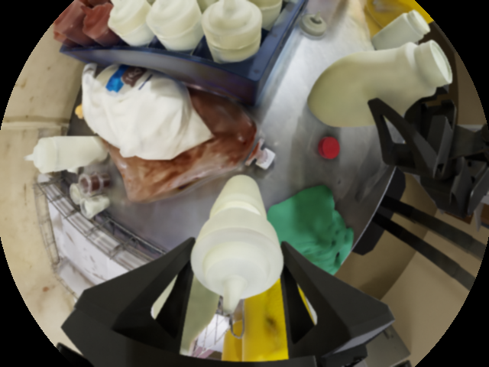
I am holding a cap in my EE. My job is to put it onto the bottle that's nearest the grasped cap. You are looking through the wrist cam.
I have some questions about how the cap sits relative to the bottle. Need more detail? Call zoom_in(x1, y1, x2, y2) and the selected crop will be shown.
zoom_in(150, 150, 350, 350)
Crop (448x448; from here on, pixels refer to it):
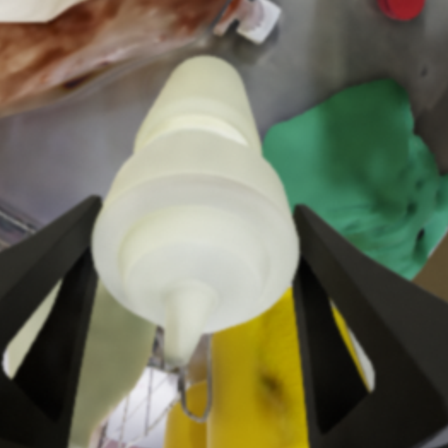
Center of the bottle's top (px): (194, 188)
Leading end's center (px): (197, 215)
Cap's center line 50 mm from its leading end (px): (188, 346)
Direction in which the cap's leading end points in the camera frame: [0.00, -0.20, 0.98]
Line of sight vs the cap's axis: 32.6°
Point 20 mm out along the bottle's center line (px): (190, 215)
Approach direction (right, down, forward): [0.01, -0.20, 0.98]
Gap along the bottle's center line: 0.0317 m
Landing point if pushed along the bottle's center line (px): (201, 171)

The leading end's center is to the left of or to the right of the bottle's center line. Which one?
Right

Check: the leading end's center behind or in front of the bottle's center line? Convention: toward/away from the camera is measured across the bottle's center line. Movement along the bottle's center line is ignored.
In front

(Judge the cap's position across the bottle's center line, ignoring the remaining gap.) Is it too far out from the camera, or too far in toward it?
Too far in toward the camera, 7.5 mm.
